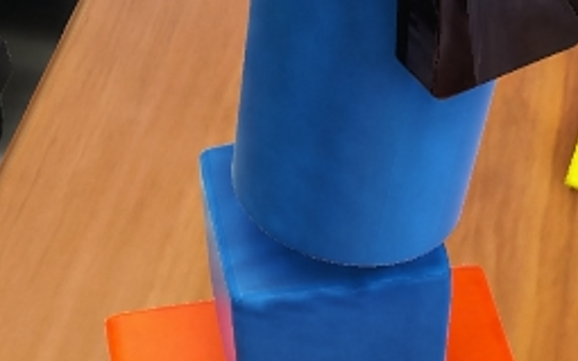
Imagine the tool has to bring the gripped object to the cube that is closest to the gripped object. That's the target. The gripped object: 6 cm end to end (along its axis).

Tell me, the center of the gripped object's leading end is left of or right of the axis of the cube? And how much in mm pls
right, 3.3 mm
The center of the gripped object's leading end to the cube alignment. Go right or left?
left
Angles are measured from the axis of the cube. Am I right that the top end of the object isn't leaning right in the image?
No
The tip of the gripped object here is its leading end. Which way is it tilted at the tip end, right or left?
left
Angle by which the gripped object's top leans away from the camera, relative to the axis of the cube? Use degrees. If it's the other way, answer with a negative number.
3.8
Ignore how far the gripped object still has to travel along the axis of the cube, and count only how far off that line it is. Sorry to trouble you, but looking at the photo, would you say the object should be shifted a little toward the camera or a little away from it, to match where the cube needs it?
away
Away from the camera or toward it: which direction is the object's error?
Toward the camera.
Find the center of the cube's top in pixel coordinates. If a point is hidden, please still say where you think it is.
[322, 205]
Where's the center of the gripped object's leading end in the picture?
[347, 191]
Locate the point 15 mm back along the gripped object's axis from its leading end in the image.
[364, 94]
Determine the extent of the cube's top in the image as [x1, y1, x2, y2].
[195, 116, 456, 303]
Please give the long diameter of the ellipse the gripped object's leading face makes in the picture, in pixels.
232 px
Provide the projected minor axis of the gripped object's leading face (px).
146 px
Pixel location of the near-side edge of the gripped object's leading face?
[350, 270]
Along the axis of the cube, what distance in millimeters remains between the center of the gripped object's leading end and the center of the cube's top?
3.7 mm
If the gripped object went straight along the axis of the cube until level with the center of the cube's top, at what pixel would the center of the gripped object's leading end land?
[347, 212]
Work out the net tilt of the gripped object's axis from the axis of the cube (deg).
9.1°
